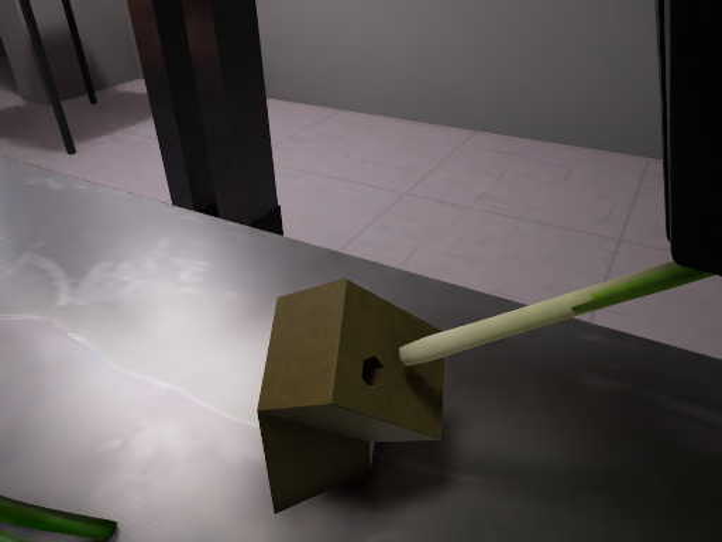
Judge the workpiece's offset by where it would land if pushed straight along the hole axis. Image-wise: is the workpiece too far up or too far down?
Too far up
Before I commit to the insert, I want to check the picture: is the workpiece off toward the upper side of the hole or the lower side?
It's off toward the upper side in the picture.
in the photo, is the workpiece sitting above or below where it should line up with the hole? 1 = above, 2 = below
1
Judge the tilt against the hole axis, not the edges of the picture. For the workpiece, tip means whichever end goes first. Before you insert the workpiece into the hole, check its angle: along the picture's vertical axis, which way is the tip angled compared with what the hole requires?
Down
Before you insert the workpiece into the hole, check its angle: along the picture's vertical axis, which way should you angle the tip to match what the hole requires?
Up
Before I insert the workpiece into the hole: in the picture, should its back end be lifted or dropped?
Dropped
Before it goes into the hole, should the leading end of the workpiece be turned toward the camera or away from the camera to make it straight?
away
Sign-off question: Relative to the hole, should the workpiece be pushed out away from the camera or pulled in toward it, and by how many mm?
In toward the camera, 8.7 mm
